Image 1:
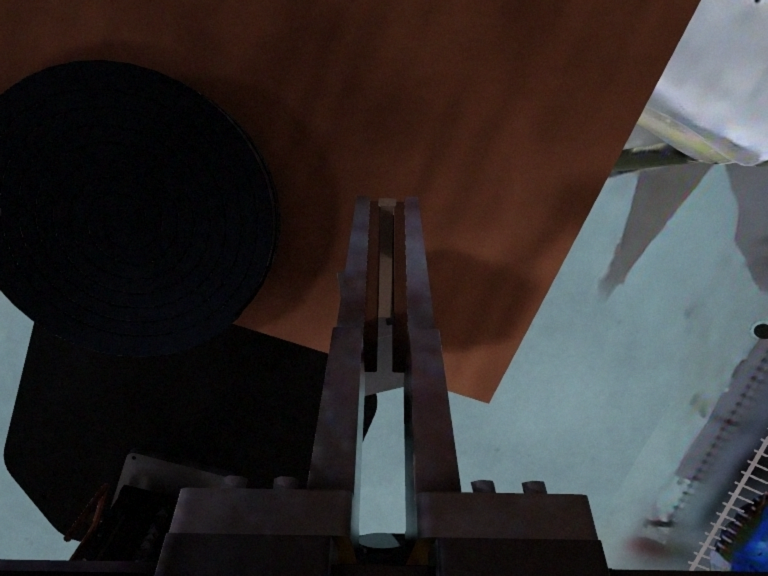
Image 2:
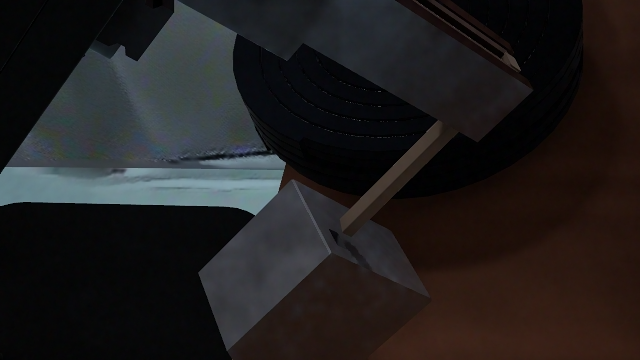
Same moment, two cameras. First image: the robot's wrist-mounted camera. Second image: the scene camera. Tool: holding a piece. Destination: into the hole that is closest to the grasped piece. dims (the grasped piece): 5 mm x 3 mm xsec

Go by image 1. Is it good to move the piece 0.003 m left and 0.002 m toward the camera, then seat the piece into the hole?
No. That move goes the wrong way. Tilt the piece's back end 7° left and 9° away from the camera, pivoting on its leading end. Turn it 13° counterclockwise, as seen from its back end. Shift the piece 0.003 m right and 0.002 m toward the camera. Then slide it straight in.
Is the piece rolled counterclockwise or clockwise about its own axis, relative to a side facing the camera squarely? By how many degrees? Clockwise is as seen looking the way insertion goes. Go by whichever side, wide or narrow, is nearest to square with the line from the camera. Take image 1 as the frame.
0°
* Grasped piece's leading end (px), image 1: (384, 314)
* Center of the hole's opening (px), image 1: (393, 320)
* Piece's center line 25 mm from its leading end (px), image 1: (385, 272)
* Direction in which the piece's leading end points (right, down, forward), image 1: [-0.01, 0.60, 0.80]
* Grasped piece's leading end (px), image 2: (345, 227)
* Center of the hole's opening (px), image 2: (337, 239)
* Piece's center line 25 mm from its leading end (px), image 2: (414, 159)
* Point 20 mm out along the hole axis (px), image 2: (397, 182)
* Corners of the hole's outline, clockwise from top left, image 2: (328, 228), (338, 233), (347, 250), (337, 245)
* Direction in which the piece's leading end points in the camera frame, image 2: [-0.60, 0.64, 0.47]
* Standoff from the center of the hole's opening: 0.002 m
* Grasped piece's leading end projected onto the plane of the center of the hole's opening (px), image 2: (339, 234)
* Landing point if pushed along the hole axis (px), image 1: (385, 317)
